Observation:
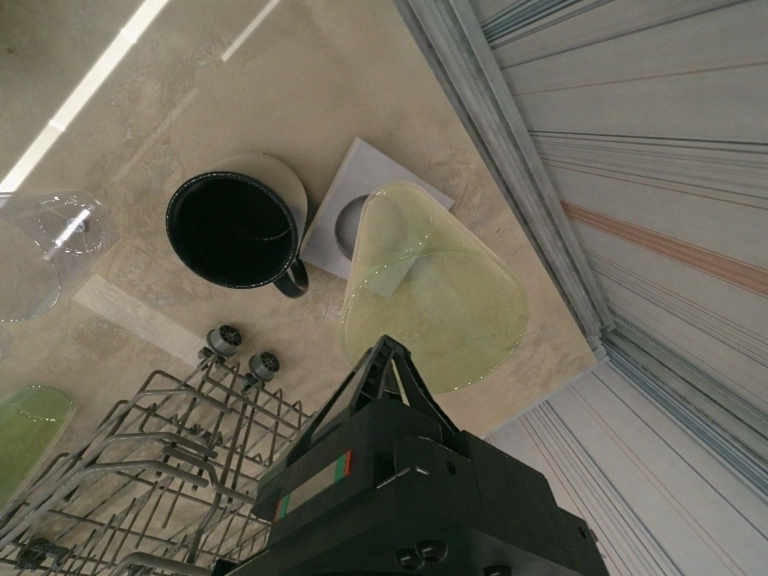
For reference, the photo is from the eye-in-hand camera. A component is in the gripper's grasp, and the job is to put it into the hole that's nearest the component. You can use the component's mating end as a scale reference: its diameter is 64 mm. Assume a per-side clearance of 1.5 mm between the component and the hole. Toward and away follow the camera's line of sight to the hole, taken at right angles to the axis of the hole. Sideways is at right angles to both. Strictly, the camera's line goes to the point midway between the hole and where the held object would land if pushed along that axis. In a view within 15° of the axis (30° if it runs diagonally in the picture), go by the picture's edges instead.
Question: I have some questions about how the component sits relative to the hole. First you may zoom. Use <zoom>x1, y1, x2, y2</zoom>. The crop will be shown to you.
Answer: <zoom>240, 80, 540, 380</zoom>
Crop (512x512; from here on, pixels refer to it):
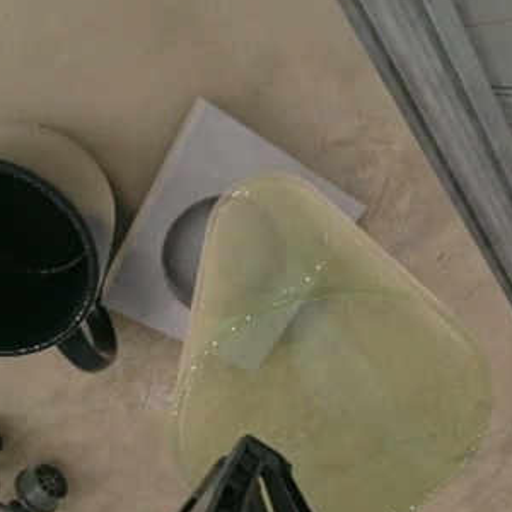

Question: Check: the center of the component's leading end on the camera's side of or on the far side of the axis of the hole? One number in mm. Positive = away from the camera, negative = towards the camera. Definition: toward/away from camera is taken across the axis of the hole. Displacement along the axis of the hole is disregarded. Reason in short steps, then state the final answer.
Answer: Leading end at (270, 236), hole at (225, 260)
Gap along the axis ≈ 22.1 mm
Pushed straight in, it lands at (261, 224)
Its miss has a component of 11.8 px towards the camera
Scale that way ≈ 1.85 px/mm
Offset = 11.8 / 1.85 = 6.4 mm
Answer: -6.4

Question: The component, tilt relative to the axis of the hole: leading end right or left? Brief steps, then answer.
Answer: Leading end at (270, 236)
50 mm back along its center line: (284, 280)
If it were straight, that would be at (297, 272)
The difference has a component of 15.2 px left
At about 2.56 px/mm, that's 15.2 / 2.56 = 5.9 mm
Its rear end leans asin(5.9 / 50) = 7° that way, so its leading end points right
Answer: Right

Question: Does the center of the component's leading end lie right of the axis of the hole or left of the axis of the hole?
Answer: Right
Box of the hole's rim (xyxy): [161, 194, 287, 318]
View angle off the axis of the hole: 20 degrees
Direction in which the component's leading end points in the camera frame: [-0.07, -0.54, 0.84]
